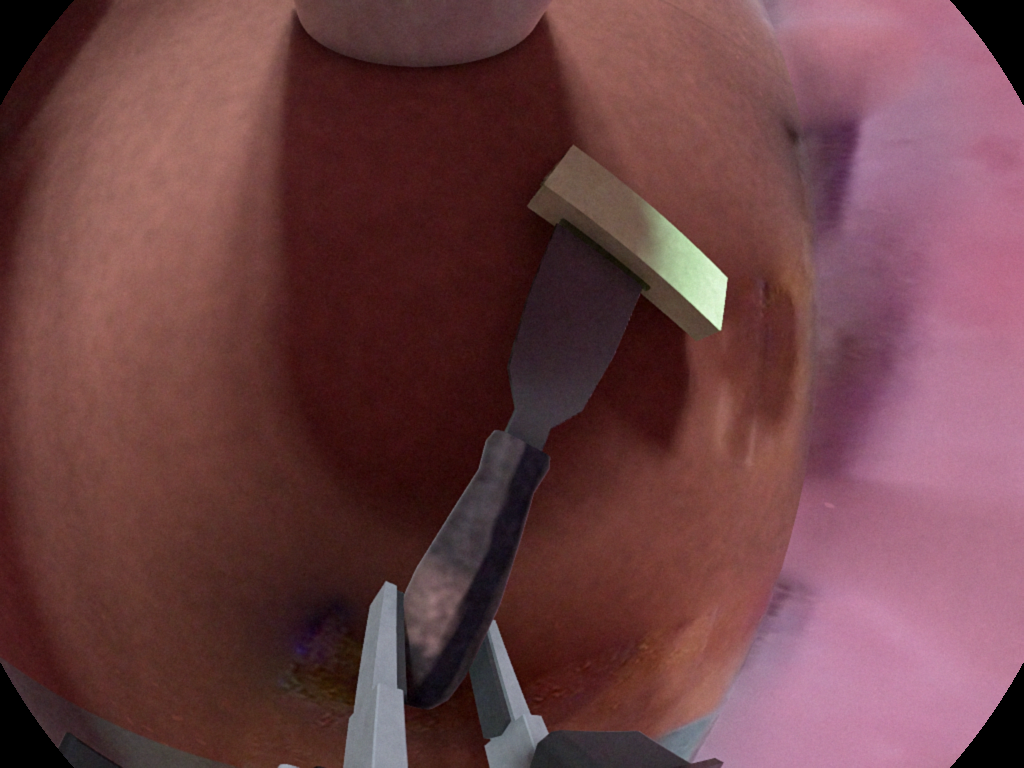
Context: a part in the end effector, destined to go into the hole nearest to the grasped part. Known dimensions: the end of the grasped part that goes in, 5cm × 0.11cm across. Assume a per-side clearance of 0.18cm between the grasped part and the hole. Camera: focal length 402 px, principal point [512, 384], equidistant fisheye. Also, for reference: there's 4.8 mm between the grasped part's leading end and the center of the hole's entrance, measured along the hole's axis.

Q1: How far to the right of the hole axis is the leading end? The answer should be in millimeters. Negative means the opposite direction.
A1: -2

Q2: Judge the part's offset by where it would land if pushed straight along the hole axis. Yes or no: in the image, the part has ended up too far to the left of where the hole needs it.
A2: Yes

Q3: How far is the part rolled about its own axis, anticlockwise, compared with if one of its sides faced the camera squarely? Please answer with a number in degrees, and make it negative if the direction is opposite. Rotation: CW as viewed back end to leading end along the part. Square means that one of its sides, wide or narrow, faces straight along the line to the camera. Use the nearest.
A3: -22

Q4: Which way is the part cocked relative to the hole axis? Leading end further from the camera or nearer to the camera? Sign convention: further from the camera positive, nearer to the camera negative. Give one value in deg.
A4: -5

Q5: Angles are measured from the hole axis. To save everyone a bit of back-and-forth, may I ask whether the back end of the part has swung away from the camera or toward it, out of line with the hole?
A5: Away

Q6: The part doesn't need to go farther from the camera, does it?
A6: Yes, it does.

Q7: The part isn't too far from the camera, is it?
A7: No, it isn't.

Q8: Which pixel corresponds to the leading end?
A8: [601, 255]

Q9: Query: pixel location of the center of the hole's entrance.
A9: [606, 255]

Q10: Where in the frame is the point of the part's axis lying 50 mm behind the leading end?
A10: [563, 347]

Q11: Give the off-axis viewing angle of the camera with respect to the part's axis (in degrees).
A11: 49°

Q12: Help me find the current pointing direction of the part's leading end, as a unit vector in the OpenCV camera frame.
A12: [0.40, -0.86, 0.33]

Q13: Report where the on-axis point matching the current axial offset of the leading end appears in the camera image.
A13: [603, 261]

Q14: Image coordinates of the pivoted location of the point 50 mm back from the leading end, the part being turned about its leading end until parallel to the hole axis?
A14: [563, 340]

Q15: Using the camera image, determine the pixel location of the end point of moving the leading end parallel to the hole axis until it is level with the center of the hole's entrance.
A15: [604, 249]

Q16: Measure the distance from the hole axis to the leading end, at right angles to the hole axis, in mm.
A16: 3 mm
